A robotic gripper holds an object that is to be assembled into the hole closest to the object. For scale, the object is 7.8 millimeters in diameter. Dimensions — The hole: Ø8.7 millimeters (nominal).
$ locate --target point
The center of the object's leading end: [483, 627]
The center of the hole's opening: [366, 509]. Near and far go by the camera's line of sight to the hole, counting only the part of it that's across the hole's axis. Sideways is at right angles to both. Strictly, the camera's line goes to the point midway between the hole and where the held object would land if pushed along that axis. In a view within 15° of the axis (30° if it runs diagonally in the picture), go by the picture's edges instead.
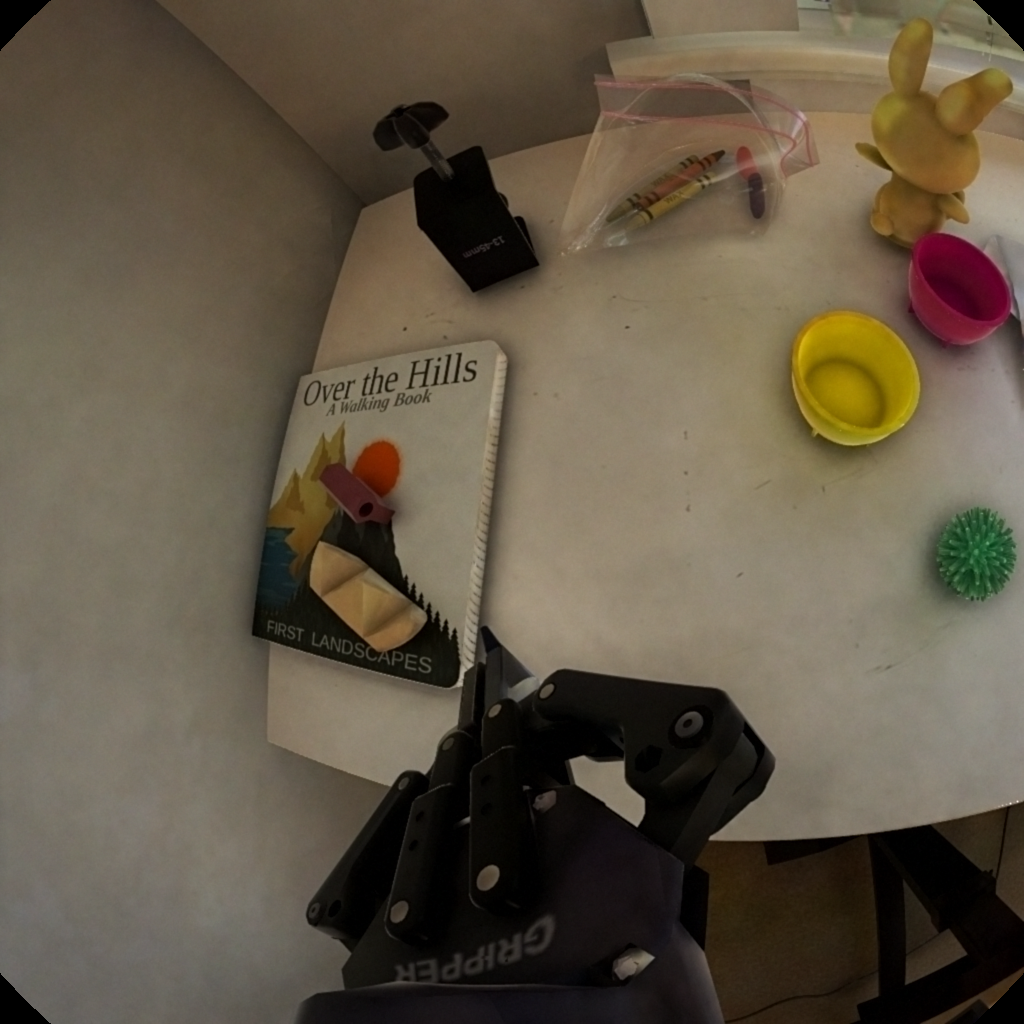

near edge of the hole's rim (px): [362, 505]
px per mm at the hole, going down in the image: 2.0
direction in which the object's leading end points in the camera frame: [-0.40, -0.64, 0.66]
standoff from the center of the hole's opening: 86.6 mm
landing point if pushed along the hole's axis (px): [363, 512]
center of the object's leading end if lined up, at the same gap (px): [486, 623]
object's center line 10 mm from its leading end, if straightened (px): [500, 643]
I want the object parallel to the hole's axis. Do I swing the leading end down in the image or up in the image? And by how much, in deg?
19 degrees down
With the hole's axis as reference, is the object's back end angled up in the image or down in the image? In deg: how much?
19 degrees down
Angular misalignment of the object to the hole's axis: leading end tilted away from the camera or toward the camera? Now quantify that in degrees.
12 degrees away
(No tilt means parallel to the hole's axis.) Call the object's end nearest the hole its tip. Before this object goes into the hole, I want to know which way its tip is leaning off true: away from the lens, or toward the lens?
Away from the lens
